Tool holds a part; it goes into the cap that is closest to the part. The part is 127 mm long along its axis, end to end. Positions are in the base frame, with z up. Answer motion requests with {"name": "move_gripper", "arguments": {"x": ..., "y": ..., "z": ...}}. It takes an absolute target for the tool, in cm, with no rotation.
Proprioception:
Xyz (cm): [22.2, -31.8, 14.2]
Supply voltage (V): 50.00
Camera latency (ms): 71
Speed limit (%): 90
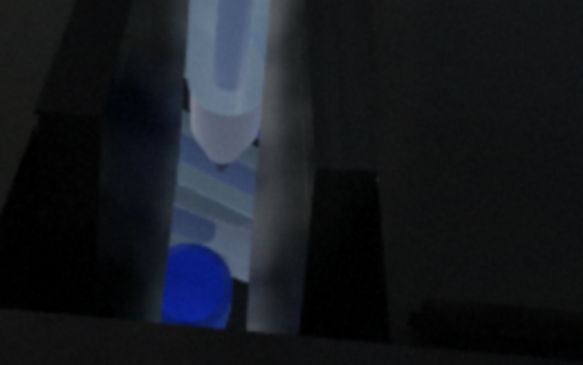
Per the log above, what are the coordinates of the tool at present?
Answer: [22.2, -31.8, 14.2]
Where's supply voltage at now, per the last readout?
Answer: 50.00 V
